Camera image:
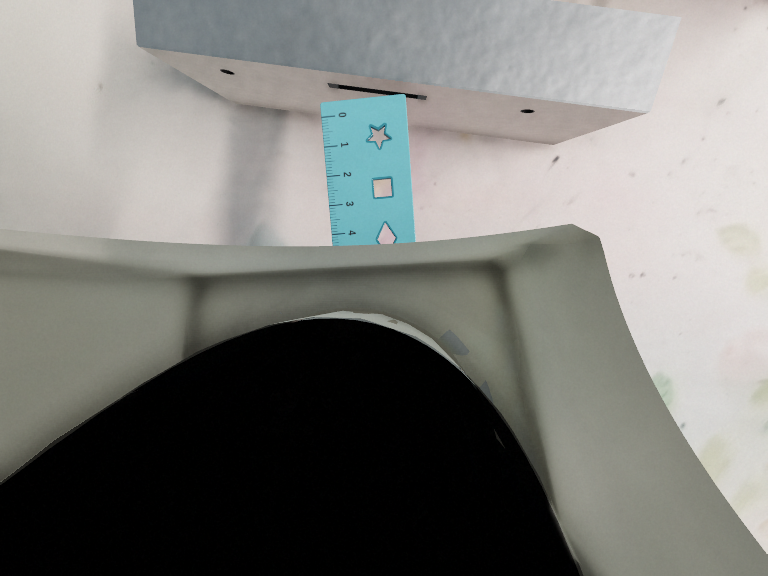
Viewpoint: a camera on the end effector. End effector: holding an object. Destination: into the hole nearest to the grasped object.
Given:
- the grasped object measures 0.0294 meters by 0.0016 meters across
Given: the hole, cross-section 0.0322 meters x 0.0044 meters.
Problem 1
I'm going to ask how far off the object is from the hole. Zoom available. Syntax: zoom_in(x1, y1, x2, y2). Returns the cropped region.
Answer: zoom_in(220, 10, 510, 300)
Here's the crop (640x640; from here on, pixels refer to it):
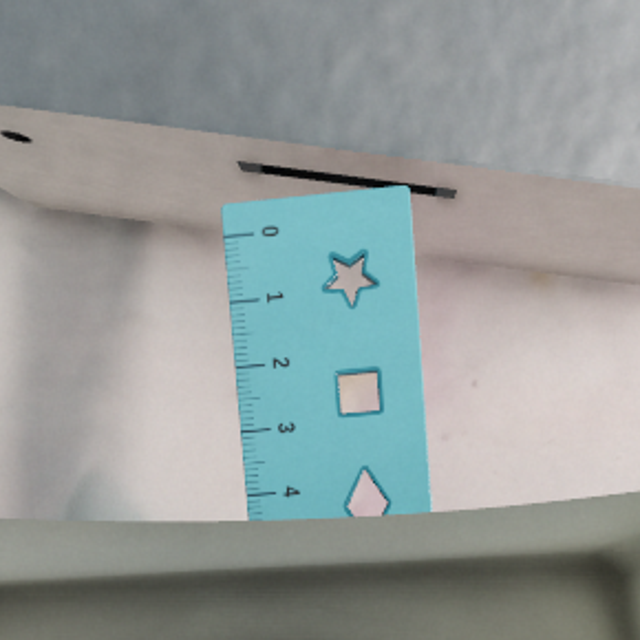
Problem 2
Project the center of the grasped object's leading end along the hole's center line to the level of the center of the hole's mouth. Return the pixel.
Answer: (320, 134)
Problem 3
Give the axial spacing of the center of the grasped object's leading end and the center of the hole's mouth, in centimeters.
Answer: 0.84
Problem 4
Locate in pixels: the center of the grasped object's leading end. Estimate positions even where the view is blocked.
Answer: (314, 196)
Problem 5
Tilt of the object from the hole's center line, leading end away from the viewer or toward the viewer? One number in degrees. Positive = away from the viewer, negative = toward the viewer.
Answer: +14
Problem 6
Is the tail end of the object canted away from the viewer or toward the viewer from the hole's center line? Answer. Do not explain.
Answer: Toward
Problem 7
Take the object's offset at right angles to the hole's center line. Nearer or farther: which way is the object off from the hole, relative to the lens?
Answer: Nearer
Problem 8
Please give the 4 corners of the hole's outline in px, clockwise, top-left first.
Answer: (256, 164), (437, 188), (435, 195), (260, 172)
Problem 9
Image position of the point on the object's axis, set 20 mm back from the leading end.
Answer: (325, 327)
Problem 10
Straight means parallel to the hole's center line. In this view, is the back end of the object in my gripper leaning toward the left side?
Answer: No
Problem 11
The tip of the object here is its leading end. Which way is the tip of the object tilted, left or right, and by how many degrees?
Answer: Left, 10 degrees
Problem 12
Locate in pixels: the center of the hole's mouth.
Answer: (347, 180)
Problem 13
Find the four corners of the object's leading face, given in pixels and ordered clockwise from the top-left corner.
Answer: (220, 203), (409, 183), (409, 189), (222, 208)
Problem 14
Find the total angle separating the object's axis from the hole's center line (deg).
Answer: 17
